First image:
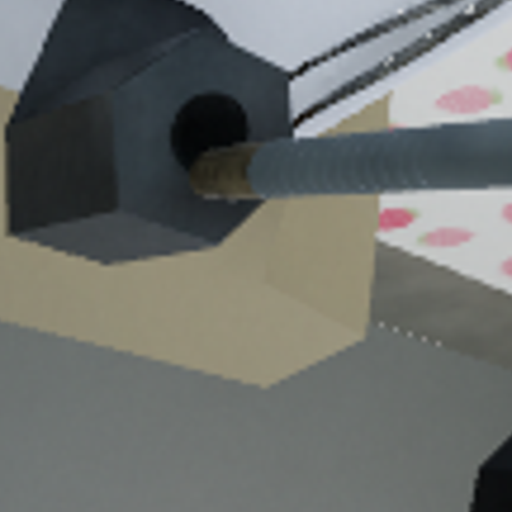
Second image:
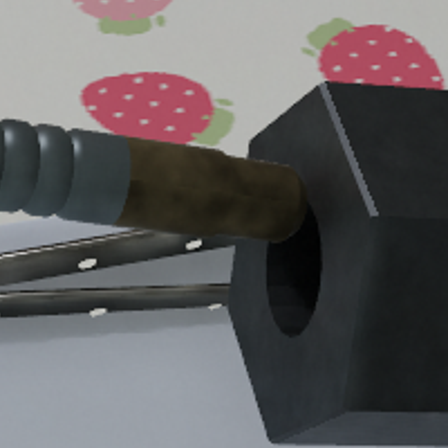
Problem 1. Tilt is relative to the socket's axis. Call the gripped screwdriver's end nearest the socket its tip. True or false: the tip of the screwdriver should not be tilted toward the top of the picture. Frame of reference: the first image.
True
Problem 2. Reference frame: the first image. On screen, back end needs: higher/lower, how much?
Higher, 5°
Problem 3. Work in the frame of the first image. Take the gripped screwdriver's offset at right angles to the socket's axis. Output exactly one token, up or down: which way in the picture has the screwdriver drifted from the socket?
down
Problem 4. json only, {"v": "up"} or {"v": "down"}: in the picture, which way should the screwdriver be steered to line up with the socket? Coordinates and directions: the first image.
{"v": "up"}
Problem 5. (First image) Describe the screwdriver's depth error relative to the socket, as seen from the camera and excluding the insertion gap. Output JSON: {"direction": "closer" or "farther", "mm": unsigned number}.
{"direction": "closer", "mm": 2.2}
